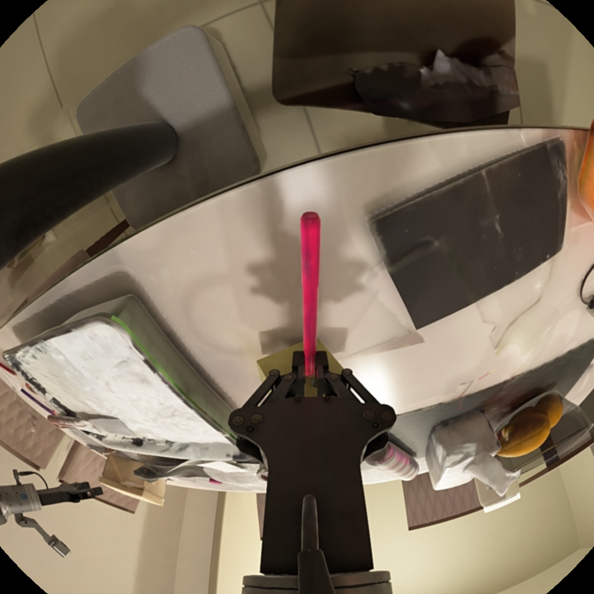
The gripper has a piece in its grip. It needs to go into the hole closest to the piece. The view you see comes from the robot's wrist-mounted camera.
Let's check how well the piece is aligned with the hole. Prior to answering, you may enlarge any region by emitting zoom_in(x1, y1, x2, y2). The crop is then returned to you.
zoom_in(260, 320, 360, 420)
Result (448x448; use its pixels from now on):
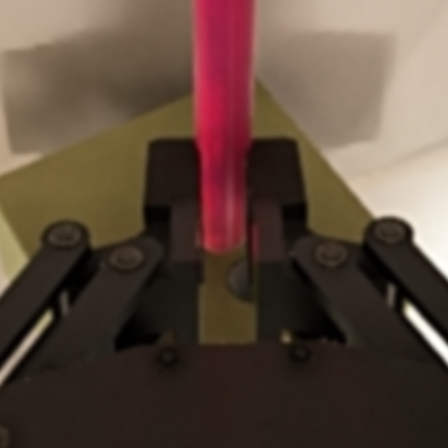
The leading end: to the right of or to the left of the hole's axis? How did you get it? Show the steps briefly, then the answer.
Leading end at (222, 237), hole at (256, 279)
Gap along the axis ≈ 8.3 mm
Pushed straight in, it lands at (221, 263)
Its miss has a component of 35.1 px to the left
Scale that way ≈ 5.47 px/mm
Offset = 35.1 / 5.47 = 6.4 mm
Answer: left
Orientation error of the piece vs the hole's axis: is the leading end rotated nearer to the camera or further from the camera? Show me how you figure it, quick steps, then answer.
Leading end at (222, 237)
50 mm back along its center line: (224, 56)
If it were straight, that would be at (224, 40)
The difference has a component of 16.1 px nearer to the camera
At about 4.84 px/mm, that's 16.1 / 4.84 = 3.3 mm
Its rear end leans asin(3.3 / 50) = 4° that way, so its leading end points further from the camera
Answer: further
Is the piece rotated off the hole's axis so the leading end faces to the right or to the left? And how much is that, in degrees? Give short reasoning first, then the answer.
Leading end at (222, 237)
50 mm back along its center line: (224, 56)
If it were straight, that would be at (224, 40)
The difference has a component of 0.3 px to the right
At about 6.78 px/mm, that's 0.3 / 6.78 = 0.0 mm
Its rear end leans asin(0.0 / 50) = 0° that way
Answer: 0°
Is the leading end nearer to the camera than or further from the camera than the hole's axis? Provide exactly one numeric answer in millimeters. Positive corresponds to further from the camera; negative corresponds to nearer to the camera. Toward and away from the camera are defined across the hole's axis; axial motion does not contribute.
3.2
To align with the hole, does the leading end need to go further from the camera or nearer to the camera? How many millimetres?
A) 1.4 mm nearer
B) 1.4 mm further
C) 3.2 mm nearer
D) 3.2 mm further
C
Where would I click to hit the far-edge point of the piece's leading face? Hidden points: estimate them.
(223, 218)
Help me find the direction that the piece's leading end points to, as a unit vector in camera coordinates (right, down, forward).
[0.03, 0.74, 0.67]
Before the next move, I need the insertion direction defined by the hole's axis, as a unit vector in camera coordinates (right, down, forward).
[0.03, 0.79, 0.62]
